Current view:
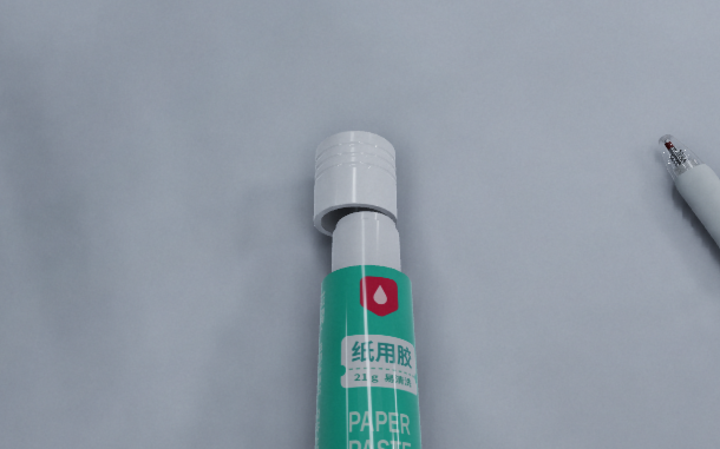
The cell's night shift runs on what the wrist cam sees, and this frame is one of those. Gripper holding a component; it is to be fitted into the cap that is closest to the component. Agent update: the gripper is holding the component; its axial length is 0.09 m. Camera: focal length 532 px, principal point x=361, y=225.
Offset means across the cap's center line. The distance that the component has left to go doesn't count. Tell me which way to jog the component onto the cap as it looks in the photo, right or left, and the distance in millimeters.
Left, 3 millimeters
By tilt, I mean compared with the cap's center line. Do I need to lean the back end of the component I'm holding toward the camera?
No.
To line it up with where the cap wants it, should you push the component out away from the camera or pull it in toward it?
Push out
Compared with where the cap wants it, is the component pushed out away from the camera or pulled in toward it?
Pulled in
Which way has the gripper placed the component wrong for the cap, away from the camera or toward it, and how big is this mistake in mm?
Toward the camera, 2 mm.
